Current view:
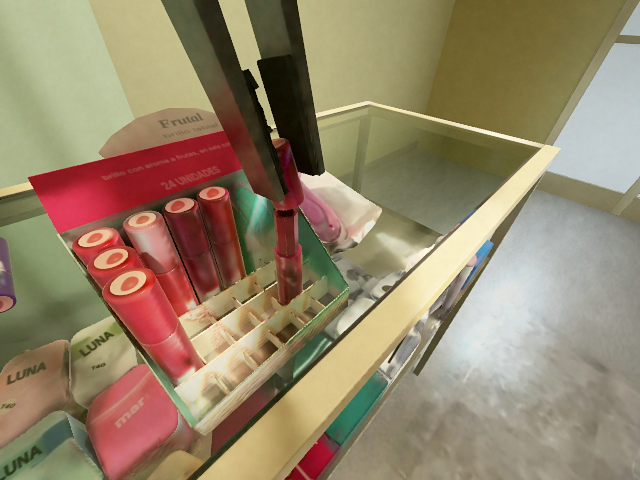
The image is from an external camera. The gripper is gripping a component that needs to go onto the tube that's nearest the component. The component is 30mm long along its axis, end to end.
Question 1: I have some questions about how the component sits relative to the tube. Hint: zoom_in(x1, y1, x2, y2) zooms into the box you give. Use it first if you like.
zoom_in(240, 170, 340, 270)
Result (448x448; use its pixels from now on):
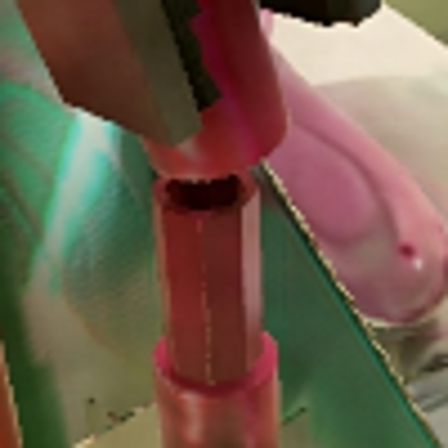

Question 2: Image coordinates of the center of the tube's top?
[205, 187]

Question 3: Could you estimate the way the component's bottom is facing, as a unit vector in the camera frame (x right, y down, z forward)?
[0.21, 0.75, 0.63]

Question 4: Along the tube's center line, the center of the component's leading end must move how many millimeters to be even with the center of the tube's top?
6.9 mm

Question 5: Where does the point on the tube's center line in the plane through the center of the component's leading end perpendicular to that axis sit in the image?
[202, 138]

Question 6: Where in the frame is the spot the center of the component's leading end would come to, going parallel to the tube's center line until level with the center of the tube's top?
[223, 190]

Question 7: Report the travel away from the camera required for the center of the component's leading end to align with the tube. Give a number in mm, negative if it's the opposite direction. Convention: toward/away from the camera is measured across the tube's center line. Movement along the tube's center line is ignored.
0.7

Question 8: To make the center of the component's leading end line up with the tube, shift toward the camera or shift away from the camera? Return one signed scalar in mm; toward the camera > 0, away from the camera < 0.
-0.7

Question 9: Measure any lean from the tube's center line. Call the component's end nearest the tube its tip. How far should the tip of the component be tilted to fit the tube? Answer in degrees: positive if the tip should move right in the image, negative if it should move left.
-14°

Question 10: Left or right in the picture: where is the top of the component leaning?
Left

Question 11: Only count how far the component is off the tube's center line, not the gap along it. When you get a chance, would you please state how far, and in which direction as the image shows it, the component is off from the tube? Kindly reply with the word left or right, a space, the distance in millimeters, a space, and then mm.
right 2.2 mm

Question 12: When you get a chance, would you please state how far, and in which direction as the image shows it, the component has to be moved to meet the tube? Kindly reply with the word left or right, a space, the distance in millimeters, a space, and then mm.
left 2.2 mm
